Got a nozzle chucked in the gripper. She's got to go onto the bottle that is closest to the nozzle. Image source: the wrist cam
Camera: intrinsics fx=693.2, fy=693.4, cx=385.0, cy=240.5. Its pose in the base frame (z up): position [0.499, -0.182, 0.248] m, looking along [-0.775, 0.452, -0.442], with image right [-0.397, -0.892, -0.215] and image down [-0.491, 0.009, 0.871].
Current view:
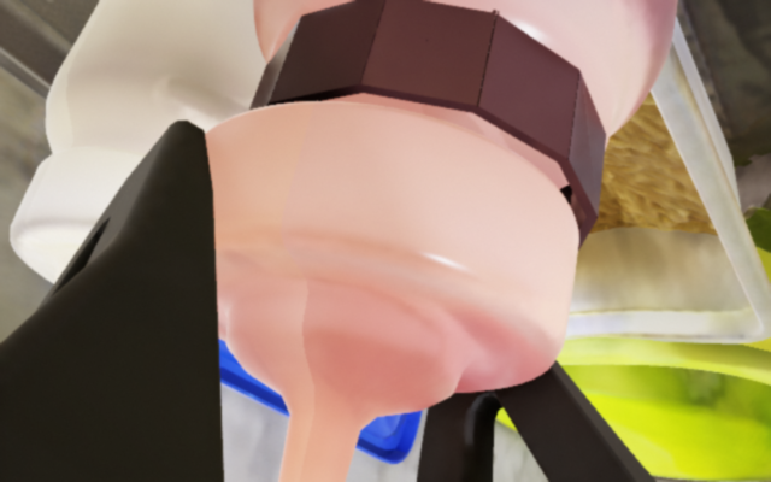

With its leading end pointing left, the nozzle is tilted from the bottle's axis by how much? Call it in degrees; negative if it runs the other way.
1.1
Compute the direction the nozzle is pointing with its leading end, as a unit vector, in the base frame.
[0.01, 0.01, -1.00]
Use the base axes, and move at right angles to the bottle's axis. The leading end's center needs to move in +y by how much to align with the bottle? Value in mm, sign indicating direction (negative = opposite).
-5.1
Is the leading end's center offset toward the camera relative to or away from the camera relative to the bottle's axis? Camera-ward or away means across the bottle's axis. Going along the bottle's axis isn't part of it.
Away
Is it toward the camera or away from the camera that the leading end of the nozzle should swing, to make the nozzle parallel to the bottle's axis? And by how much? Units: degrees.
Away, 0.3°
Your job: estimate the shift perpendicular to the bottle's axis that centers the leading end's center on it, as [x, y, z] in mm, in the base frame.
[0.6, -5.1, 0.0]
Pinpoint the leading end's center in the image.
[375, 220]
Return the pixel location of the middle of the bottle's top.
[408, 207]
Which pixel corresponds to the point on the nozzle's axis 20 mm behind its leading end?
[344, 353]
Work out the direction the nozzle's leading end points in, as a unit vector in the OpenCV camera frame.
[0.20, -0.88, 0.44]
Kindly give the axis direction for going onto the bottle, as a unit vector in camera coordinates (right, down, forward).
[0.22, -0.87, 0.44]
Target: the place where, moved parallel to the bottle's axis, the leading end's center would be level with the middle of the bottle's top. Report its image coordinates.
[378, 210]
